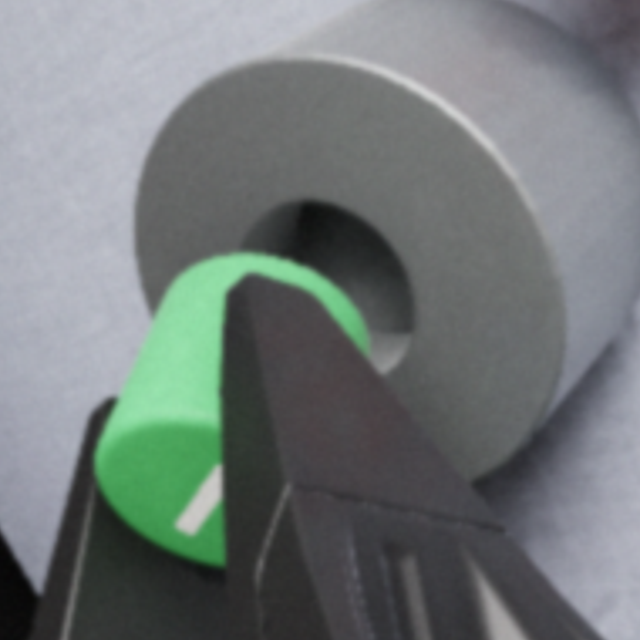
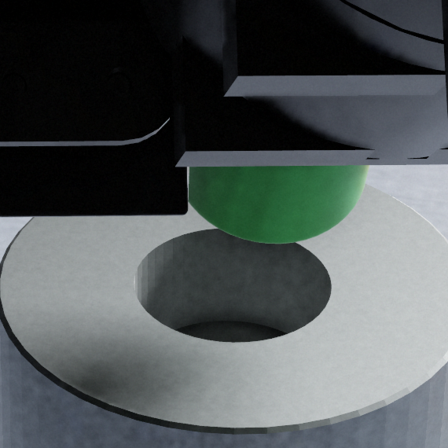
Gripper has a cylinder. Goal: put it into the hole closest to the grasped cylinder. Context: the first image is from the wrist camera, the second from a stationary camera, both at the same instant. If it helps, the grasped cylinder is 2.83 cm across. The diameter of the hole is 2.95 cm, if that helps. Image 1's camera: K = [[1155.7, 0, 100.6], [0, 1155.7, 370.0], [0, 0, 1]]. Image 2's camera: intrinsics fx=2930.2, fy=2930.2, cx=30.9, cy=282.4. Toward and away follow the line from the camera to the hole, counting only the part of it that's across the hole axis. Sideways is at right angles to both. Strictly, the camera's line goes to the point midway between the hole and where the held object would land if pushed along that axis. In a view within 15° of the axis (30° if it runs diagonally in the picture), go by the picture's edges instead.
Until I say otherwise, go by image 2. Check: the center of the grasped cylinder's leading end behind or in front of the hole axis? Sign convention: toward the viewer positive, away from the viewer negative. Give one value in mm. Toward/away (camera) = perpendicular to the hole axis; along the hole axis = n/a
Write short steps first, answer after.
Image 2: leading end at (268, 166), hole at (232, 283)
Image 1: leading end at (264, 332), hole at (322, 294)
Let g be the gap along the axis, d the offset away from image 2's camera, and s the offset to the right in image 2
s ≈ 4.7 mm
In image 2 it looks 17.3 mm out along the axis: 0.82 g + 0.58 d = 17.3
In image 1 it looks -0.7 mm across the axis (down is positive): -0.99 d + 0.14 s = -0.7
Solving: g = 20.1 mm, d = 1.4 mm
Answer: -1.4
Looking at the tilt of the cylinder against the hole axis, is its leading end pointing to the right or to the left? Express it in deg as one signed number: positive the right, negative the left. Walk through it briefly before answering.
Leading end at (268, 166)
10 mm back along its center line: (276, 126)
If it were straight, that would be at (271, 108)
The difference has a component of 5.7 px to the right
At about 6.99 px/mm, that's 5.7 / 6.99 = 0.8 mm
Its rear end leans asin(0.8 / 10) = 5° that way, so its leading end points to the left
Answer: -5
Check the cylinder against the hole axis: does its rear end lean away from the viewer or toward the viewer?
Toward
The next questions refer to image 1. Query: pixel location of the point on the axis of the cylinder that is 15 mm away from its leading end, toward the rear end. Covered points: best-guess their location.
(236, 413)
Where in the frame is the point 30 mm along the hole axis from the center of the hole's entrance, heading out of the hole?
(206, 386)
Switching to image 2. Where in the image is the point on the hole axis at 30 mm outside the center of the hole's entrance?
(238, 113)
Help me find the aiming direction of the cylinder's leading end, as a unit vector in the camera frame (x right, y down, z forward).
[-0.04, 0.54, 0.84]
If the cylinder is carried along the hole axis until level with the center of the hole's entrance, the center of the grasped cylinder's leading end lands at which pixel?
(264, 279)
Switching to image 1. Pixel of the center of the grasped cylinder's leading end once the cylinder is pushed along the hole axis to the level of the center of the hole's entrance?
(339, 274)
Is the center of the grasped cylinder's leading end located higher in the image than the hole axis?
Yes
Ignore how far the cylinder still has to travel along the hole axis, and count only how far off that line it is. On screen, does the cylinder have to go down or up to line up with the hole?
Down
